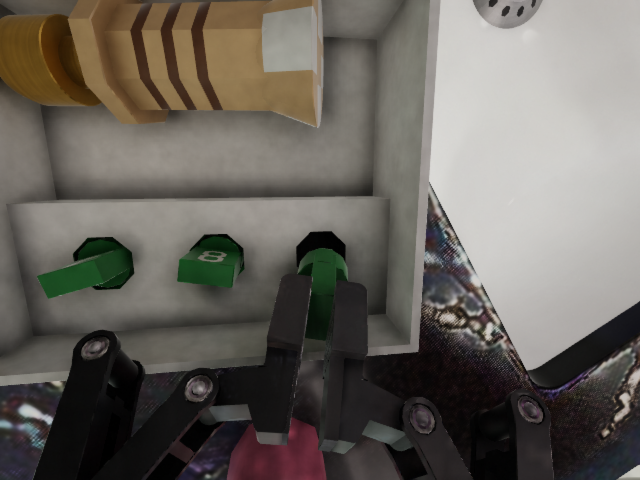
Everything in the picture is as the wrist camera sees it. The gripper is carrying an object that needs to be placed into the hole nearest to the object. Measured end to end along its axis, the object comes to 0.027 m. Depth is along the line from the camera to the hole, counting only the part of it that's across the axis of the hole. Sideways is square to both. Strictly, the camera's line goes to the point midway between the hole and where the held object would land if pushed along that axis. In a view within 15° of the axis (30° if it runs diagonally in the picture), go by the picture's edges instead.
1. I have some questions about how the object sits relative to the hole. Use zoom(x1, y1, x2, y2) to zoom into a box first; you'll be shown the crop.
zoom(250, 190, 410, 350)
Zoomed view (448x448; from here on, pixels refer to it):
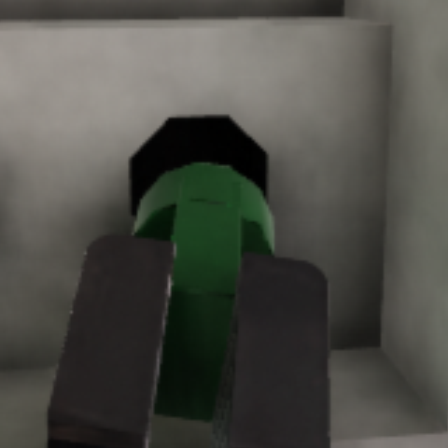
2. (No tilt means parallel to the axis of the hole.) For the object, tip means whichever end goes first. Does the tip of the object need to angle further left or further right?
Further left
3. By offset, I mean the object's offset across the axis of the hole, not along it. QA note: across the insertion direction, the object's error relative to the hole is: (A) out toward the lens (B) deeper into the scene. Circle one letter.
B
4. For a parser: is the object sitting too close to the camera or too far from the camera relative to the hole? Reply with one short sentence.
It is too far from the camera.
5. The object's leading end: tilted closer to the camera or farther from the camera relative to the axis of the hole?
closer
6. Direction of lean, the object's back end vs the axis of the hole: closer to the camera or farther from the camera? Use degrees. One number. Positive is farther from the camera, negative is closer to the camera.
8
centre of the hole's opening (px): [199, 185]
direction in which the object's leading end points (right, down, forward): [0.06, -0.43, 0.90]
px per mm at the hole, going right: 7.8
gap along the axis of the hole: 4.3 mm
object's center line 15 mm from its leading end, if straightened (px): [225, 252]
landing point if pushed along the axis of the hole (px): [200, 204]
